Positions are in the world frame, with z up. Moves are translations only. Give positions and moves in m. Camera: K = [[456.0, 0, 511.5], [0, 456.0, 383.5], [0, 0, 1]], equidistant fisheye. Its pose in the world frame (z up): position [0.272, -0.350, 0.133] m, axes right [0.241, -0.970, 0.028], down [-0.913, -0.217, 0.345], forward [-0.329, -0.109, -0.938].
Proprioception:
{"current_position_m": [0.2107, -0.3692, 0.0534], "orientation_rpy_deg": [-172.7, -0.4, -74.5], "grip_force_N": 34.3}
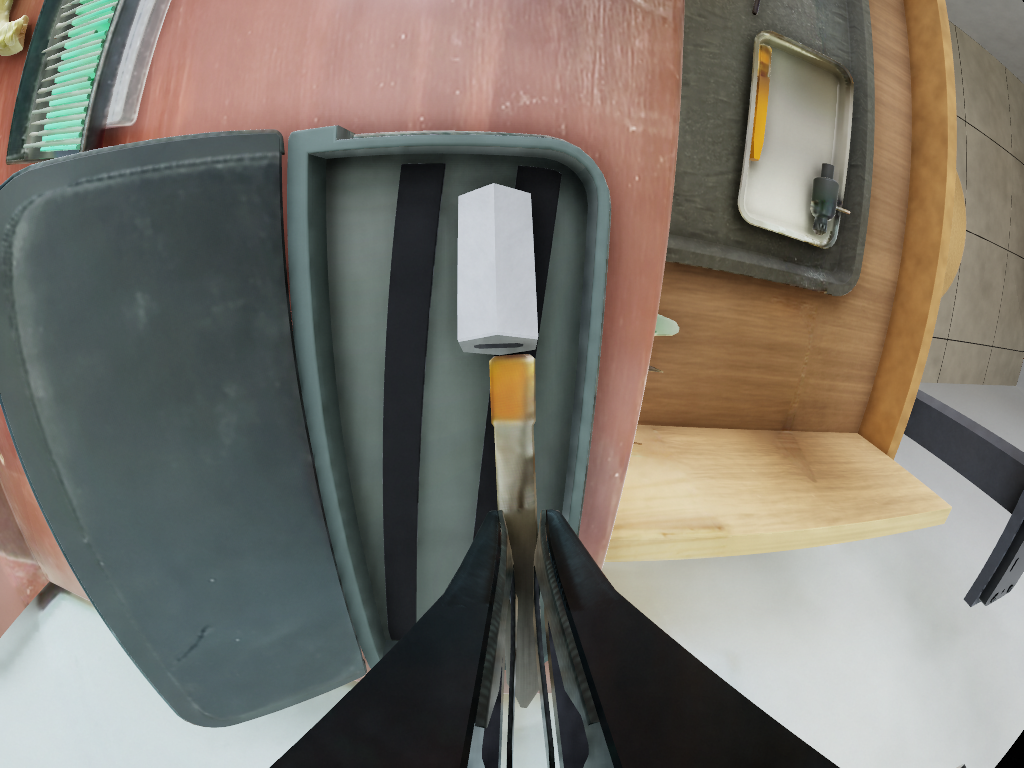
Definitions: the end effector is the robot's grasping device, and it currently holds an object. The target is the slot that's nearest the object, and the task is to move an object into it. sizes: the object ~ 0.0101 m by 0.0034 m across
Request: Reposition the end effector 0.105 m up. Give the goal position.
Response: [0.2107, -0.3692, 0.1584]
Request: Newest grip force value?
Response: 34.3 N
